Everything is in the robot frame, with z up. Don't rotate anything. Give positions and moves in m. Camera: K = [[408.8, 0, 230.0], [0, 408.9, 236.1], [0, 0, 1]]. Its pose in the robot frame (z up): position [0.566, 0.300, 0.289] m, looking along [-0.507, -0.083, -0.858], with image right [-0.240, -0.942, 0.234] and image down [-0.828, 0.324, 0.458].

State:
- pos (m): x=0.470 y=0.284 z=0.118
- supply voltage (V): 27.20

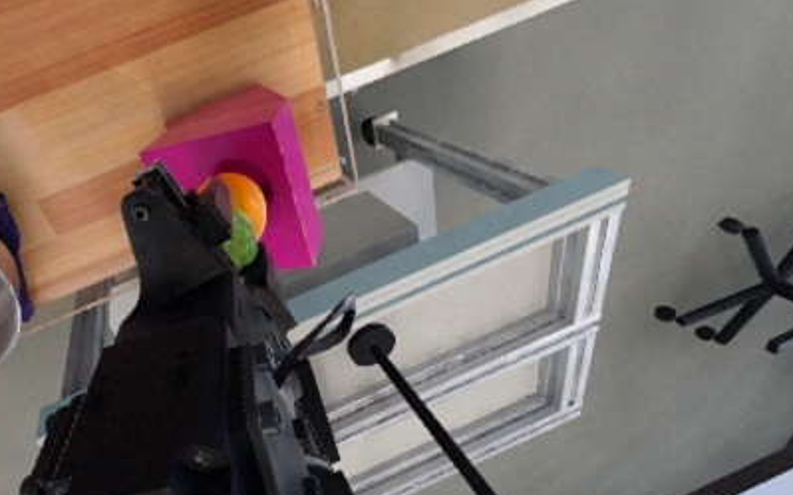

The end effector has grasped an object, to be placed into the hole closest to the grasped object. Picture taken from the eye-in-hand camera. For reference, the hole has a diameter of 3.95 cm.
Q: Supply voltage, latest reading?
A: 27.20 V

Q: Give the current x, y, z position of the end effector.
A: x=0.470 y=0.284 z=0.118
